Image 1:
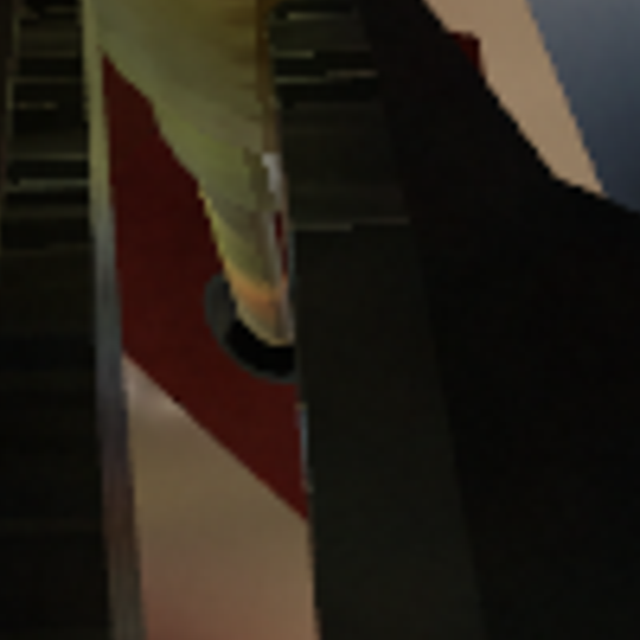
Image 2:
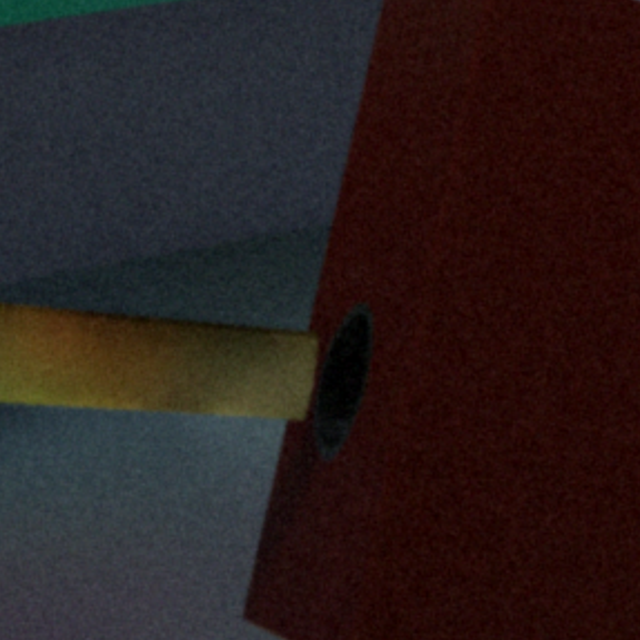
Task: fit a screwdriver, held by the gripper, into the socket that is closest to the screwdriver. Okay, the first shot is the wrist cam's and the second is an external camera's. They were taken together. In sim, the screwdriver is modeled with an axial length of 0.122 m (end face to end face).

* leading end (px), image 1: [265, 316]
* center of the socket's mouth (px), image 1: [262, 323]
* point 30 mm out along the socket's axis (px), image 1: [254, 280]
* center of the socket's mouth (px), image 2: [342, 380]
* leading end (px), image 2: [313, 376]
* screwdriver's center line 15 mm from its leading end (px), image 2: [105, 358]
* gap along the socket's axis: 2 mm
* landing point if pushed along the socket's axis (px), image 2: [339, 380]
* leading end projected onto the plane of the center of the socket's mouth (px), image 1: [265, 318]
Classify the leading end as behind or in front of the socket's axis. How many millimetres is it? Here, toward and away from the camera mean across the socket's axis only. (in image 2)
behind, 1 mm
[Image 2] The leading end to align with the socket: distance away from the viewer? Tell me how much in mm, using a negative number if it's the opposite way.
-1
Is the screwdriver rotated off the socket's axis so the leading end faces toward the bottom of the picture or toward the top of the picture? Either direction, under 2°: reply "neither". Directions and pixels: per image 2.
up
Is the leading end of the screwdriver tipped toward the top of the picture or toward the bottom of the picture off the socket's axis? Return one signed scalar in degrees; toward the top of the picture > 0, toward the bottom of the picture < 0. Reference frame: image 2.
5
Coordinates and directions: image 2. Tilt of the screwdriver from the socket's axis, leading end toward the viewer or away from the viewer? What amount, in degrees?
toward, 3°
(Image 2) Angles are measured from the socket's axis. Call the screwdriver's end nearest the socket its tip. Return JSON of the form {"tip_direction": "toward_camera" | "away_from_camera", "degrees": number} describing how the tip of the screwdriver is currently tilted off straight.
{"tip_direction": "toward_camera", "degrees": 3}
